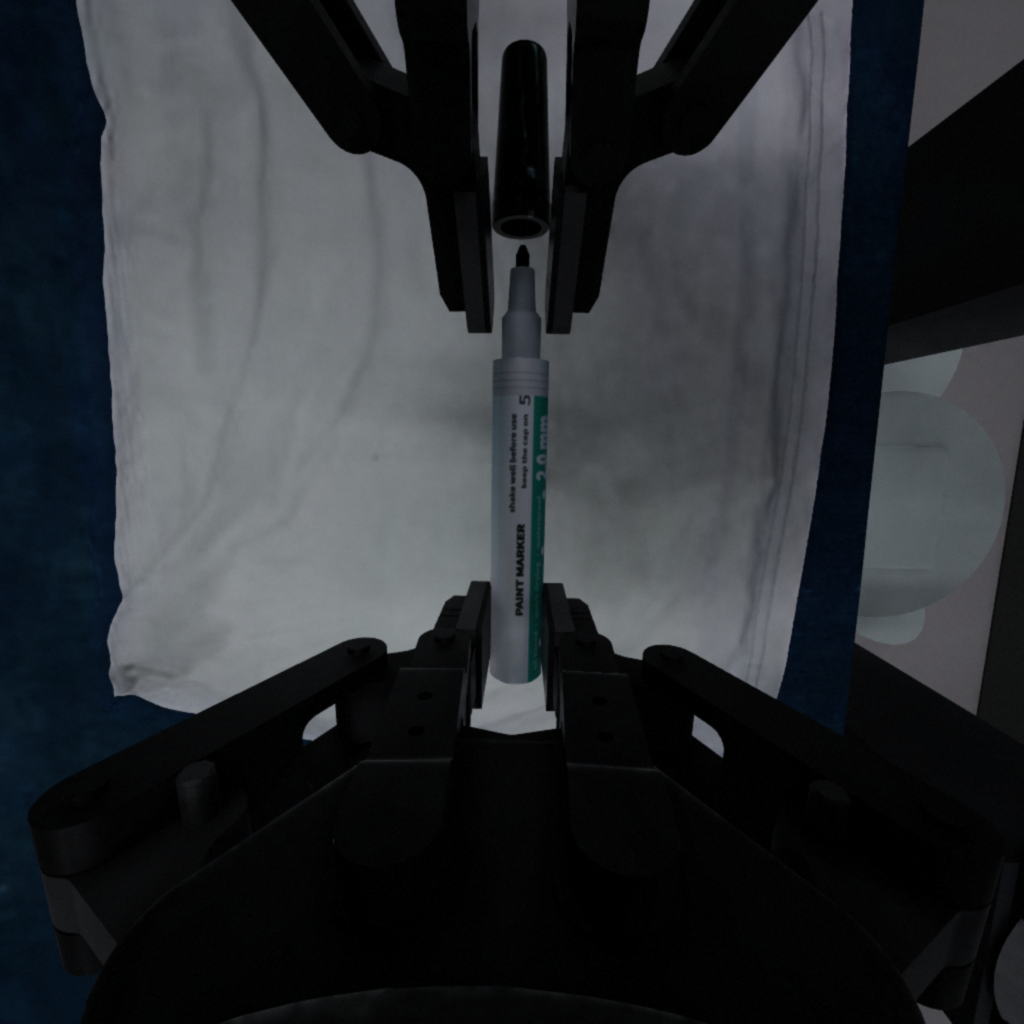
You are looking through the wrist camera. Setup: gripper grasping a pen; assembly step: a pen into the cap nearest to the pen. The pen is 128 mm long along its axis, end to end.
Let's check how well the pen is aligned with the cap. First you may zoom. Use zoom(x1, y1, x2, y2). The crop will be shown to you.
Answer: zoom(420, 150, 620, 350)
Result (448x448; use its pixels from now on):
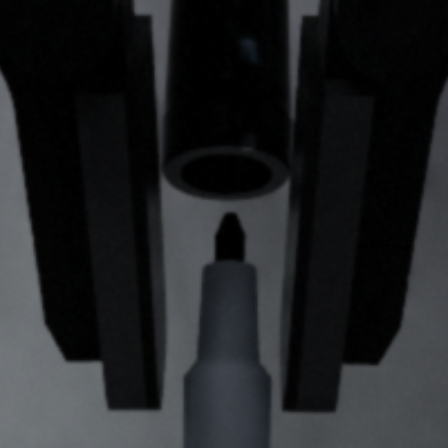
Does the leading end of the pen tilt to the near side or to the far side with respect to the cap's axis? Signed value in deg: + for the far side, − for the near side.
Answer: 0
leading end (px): (230, 213)
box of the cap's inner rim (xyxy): [180, 153, 271, 194]
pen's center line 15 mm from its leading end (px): (228, 340)
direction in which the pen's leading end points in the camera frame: [0.02, -0.99, -0.15]
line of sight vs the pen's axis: 70°
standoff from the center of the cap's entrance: 0.53 cm
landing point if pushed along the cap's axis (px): (231, 168)
